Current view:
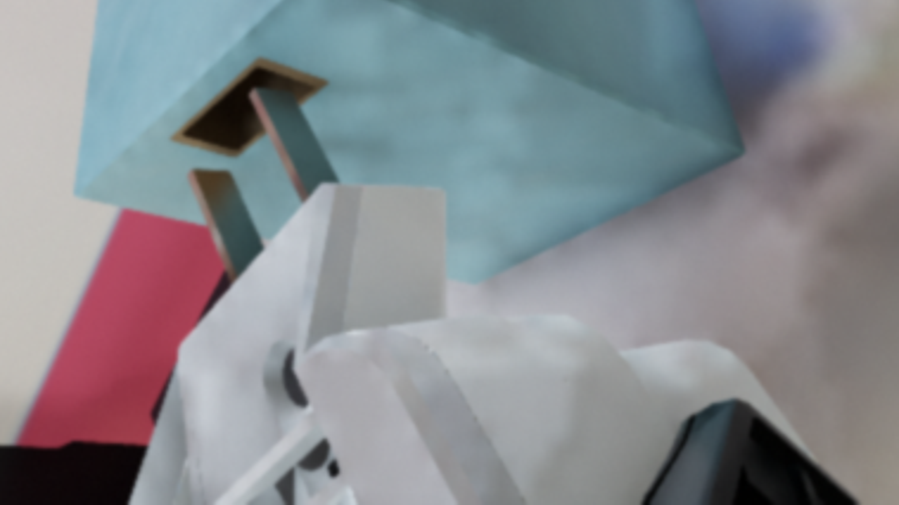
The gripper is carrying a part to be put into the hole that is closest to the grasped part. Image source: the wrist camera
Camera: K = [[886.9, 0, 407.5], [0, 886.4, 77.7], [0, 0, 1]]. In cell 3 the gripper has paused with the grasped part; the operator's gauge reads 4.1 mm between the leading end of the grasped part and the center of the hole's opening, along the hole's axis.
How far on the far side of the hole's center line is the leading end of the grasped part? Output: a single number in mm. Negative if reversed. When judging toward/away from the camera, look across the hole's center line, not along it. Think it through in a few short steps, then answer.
Leading end at [238, 133], hole at [246, 111]
Gap along the axis ≈ 4.1 mm
Pushed straight in, it lands at [238, 100]
Its miss has a component of 11.3 px toward the camera
Scale that way ≈ 4.92 px/mm
Offset = 11.3 / 4.92 = 2.3 mm
So: -2.3

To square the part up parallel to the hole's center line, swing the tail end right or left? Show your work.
Leading end at [238, 133]
30 mm back along its center line: [362, 396]
If it were straight, that would be at [233, 438]
The difference has a component of 127.3 px right
At about 11.75 px/mm, that's 127.3 / 11.75 = 10.8 mm
Its tail end leans asin(10.8 / 30) = 21° that way, so its leading end points left
So: left

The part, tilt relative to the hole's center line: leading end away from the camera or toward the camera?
away
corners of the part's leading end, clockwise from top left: [253, 85], [292, 91], [224, 176], [185, 175]
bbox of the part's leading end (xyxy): [185, 85, 292, 176]
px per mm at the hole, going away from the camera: 4.8
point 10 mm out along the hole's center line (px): [245, 195]
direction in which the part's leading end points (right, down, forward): [-0.45, -0.72, 0.52]
